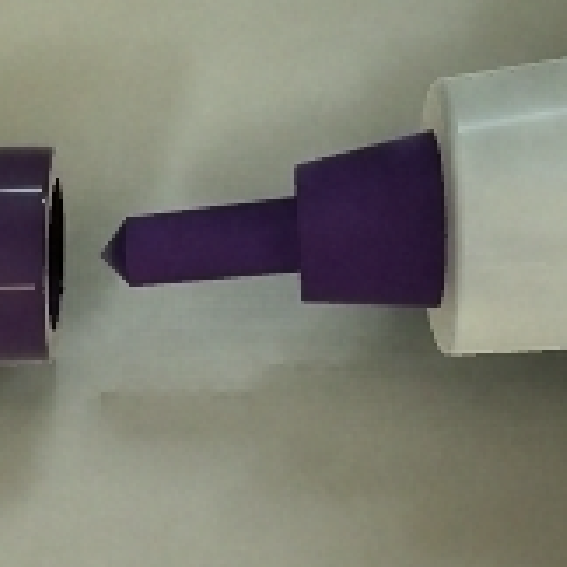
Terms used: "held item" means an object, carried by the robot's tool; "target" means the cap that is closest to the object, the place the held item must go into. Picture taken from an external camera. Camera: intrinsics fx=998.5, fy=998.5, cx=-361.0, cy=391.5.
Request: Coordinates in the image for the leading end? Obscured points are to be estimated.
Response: [99, 255]

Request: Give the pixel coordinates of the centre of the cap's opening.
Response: [56, 255]

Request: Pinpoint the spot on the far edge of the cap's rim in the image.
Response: [63, 255]

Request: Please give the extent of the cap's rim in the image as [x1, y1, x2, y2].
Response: [47, 178, 63, 331]

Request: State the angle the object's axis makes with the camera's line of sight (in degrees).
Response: 82.2°

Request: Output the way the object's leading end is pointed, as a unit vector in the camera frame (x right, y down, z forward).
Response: [-0.84, 0.04, 0.54]

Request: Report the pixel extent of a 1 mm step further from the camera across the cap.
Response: 1.4

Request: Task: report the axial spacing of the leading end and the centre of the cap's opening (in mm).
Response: 3 mm

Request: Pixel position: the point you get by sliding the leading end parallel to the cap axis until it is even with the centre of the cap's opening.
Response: [55, 256]

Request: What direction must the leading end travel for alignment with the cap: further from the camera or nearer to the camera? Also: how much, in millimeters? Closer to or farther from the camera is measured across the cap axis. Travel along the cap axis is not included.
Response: Hard to tell from this view: probably between 8 mm nearer and 3 mm further. I'd look again from closer, or from another side.

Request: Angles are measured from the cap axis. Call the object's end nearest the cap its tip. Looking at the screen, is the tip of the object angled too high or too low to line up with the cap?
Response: Too low

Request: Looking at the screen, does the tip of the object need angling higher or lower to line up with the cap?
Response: Higher

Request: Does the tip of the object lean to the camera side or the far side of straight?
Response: It leans to the far side, by 4.4°.

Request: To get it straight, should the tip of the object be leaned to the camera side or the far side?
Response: Lean it 4.4° to the camera side.
